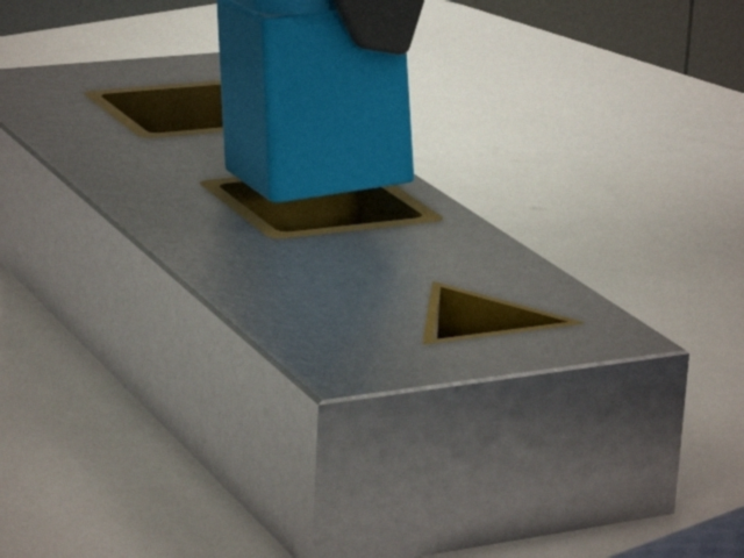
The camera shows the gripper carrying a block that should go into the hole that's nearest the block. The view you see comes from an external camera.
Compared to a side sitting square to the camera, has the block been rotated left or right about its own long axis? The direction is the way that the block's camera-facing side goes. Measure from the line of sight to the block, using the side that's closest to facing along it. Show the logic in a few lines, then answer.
Across its bottom, its midline runs from [247, 185] to [388, 164]
Square to the camera, that would run from [242, 179] to [394, 170]
So it's rolled about 20° right
So: right
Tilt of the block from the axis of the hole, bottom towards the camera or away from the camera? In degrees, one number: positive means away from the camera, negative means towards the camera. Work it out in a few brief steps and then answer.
Bottom at [318, 175]
30 mm back along its center line: [310, 37]
If it were straight, that would be at [324, 39]
The difference has a component of 1.4 px away from the camera
At about 1.2 px/mm, that's 1.4 / 1.2 = 1.2 mm
Its top leans asin(1.2 / 30) = 2° that way, so its bottom points towards the camera
So: -2
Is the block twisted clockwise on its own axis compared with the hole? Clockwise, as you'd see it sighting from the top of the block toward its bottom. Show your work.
Across its bottom, its midline runs from [247, 185] to [388, 164]
Matched to the hole, that would run from [249, 187] to [386, 163]
So it's rolled about 4° clockwise
So: yes
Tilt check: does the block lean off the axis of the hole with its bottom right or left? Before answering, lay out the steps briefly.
Bottom at [318, 175]
30 mm back along its center line: [310, 37]
If it were straight, that would be at [324, 39]
The difference has a component of 13.6 px left
At about 4.75 px/mm, that's 13.6 / 4.75 = 2.9 mm
Its top leans asin(2.9 / 30) = 6° that way, so its bottom points right
So: right
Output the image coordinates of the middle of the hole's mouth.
[319, 200]
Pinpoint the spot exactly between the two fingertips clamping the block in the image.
[344, 36]
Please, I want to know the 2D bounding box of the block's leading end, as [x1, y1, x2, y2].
[222, 147, 417, 204]
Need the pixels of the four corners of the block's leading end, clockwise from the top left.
[222, 168], [361, 147], [417, 182], [272, 204]
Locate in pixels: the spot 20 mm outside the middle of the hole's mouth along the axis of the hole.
[323, 110]
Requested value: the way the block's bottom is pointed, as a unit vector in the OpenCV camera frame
[0.05, 0.95, 0.30]
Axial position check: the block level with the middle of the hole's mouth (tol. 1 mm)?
no
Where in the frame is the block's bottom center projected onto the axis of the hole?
[320, 175]
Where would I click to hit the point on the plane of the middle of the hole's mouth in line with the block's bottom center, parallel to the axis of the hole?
[317, 200]
